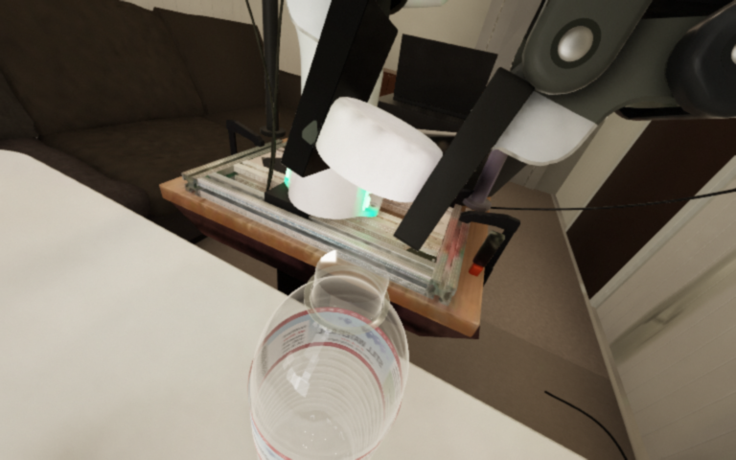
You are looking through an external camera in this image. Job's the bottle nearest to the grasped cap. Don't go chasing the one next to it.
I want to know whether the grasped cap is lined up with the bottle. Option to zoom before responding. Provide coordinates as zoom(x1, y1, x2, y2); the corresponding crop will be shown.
zoom(210, 120, 530, 440)
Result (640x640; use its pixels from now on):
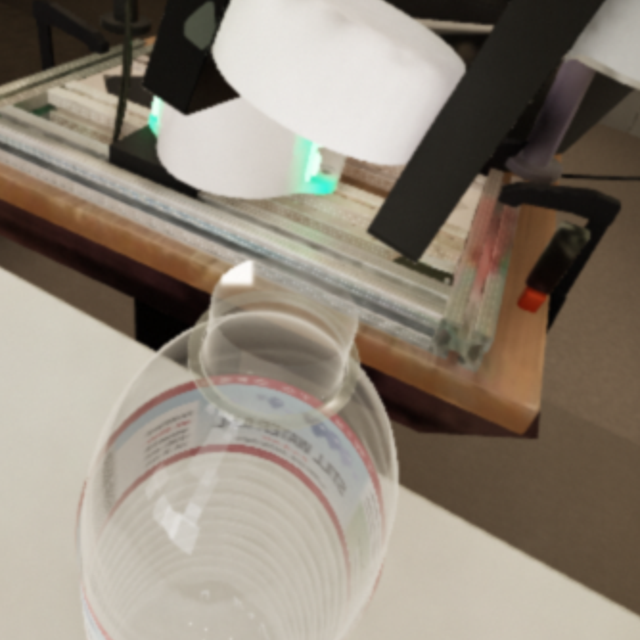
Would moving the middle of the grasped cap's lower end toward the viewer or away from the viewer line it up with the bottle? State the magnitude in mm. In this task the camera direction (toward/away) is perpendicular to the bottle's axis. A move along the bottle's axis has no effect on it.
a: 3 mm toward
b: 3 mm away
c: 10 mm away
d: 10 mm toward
a
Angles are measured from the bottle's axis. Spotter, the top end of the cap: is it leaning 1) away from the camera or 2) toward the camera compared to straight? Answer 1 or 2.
1
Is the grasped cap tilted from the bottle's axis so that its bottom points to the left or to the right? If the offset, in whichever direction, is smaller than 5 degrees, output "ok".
Left
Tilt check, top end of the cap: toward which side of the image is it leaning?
Right
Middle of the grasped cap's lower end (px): (321, 98)
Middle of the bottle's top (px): (286, 305)
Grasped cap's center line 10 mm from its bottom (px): (359, 22)
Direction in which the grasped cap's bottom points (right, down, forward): [-0.43, 0.76, 0.49]
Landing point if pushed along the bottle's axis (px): (280, 288)
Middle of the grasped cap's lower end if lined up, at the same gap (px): (330, 112)
